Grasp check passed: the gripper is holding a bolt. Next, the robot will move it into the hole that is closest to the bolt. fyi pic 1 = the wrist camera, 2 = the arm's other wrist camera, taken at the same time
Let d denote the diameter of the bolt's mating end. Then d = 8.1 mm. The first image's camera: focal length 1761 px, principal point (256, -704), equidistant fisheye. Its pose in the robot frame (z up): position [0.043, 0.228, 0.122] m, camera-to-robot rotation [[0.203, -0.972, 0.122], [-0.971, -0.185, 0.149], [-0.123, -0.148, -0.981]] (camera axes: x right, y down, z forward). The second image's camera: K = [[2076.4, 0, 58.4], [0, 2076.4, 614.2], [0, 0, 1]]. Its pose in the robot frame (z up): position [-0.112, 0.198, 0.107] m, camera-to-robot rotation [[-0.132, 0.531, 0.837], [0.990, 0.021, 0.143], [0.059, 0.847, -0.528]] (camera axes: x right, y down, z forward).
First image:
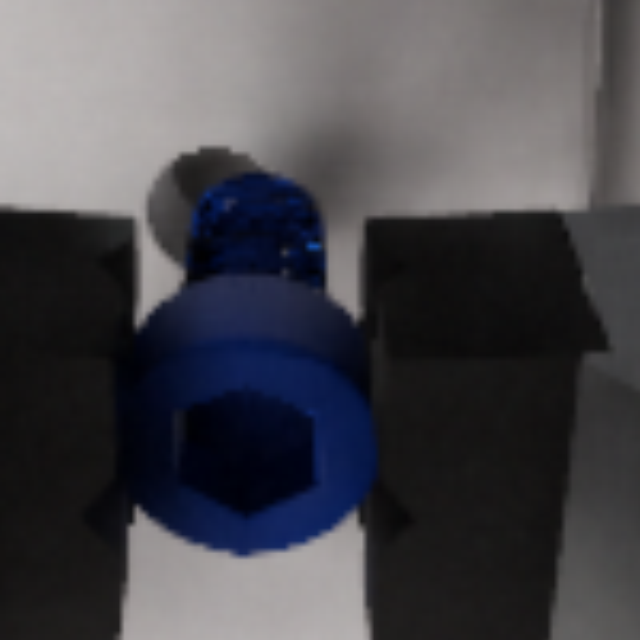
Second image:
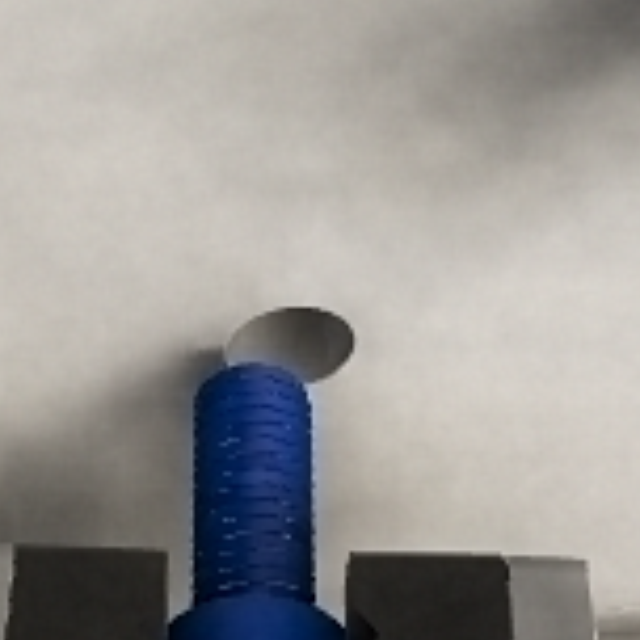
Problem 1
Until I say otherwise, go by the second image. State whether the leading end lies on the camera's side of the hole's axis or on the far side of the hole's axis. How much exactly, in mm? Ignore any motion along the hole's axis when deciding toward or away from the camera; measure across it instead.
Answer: Far side, 0.3 mm
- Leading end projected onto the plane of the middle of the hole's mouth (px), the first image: (264, 207)
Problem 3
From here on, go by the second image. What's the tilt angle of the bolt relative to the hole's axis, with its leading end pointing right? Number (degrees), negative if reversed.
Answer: 5.8
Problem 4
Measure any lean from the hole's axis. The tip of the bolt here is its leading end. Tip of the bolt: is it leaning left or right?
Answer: Right.
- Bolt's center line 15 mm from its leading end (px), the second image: (253, 579)
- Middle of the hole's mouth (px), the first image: (217, 214)
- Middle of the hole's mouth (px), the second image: (289, 350)
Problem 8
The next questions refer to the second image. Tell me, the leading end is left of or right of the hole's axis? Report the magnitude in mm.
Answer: Left, 3.0 mm
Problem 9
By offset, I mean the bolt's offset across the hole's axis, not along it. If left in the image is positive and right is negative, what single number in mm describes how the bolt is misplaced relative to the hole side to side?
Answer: +3.0 mm
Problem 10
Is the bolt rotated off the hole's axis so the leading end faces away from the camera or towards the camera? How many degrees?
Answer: Away, 2.0 degrees
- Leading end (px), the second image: (252, 400)
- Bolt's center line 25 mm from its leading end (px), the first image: (248, 420)
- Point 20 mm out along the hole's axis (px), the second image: (325, 589)
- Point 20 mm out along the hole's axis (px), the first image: (162, 343)
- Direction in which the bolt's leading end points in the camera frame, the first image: [0.02, 0.13, 0.99]
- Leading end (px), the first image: (257, 227)
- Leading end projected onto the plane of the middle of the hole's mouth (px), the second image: (247, 360)
